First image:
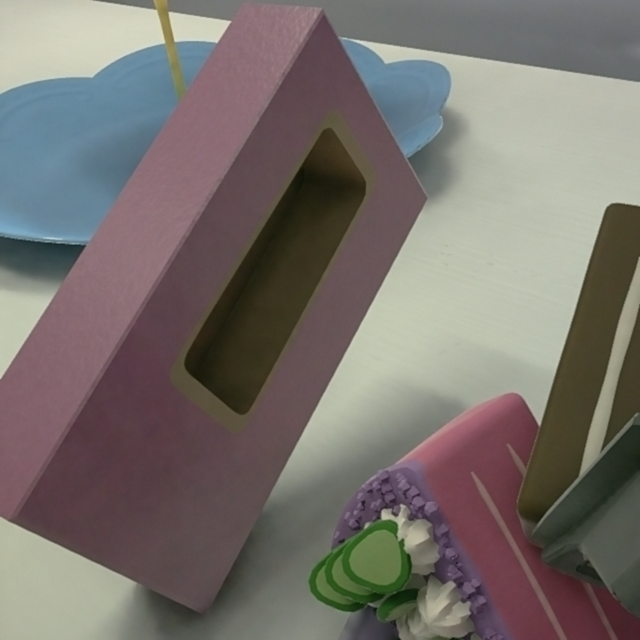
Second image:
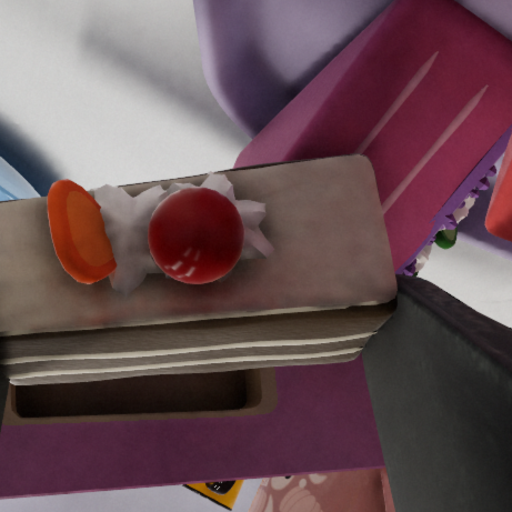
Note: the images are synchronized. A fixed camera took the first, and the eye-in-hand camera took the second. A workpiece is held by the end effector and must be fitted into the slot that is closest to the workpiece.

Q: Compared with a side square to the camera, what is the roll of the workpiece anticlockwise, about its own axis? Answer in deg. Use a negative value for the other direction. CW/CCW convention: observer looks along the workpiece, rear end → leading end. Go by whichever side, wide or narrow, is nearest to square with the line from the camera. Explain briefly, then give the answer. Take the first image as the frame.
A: Across its leading end, its midline runs from (514, 525) to (609, 228)
Square to the camera, that would run from (524, 529) to (603, 207)
So it's rolled about 21° clockwise
Final answer: -21

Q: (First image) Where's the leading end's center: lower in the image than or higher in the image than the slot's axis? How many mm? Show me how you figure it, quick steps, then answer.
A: Leading end at (564, 368), slot at (283, 269)
Gap along the axis ≈ 70.4 mm
Pushed straight in, it lands at (286, 287)
Its miss has a component of 16.6 px toward the bottom of the picture
Scale that way ≈ 4.26 px/mm
Offset = 16.6 / 4.26 = 3.9 mm
Final answer: Lower, 3.9 mm

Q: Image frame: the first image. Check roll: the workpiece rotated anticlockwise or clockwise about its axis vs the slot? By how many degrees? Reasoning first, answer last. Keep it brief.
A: Across its leading end, its midline runs from (514, 525) to (609, 228)
Matched to the slot, that would run from (513, 524) to (609, 229)
So it's rolled about 1° anticlockwise
Final answer: Anticlockwise, 1°

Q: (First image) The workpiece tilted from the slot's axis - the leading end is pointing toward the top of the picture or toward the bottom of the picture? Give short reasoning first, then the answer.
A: Leading end at (564, 368)
10 mm back along its center line: (616, 381)
If it were straight, that would be at (613, 383)
The difference has a component of 2.4 px toward the top of the picture
At about 5.29 px/mm, that's 2.4 / 5.29 = 0.5 mm
Its rear end leans asin(0.5 / 10) = 3° that way, so its leading end points toward the bottom of the picture
Final answer: Down

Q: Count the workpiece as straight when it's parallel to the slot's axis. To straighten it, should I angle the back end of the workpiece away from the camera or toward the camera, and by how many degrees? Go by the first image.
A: Toward the camera, 10 degrees

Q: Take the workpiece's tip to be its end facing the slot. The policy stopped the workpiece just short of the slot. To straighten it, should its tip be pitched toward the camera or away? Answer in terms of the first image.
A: Its tip should be pitched away from the camera.

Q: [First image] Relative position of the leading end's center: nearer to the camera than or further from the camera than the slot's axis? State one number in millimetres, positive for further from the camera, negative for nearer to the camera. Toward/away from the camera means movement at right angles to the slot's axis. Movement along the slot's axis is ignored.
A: 2.9

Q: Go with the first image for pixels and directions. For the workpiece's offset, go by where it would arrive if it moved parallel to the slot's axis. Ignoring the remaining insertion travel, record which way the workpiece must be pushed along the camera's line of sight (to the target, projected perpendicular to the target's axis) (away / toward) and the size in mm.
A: Toward, 2.9 mm
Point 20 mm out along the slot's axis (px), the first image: (352, 288)
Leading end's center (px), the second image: (177, 309)
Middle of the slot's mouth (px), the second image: (137, 361)
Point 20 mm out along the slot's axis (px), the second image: (143, 355)
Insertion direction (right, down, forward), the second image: [-0.12, 0.27, 0.96]
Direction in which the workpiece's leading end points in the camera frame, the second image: [-0.01, 0.40, 0.92]
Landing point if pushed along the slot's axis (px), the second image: (145, 345)

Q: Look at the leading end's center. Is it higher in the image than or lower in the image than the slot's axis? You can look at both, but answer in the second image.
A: Higher

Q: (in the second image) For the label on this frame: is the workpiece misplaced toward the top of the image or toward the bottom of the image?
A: Top
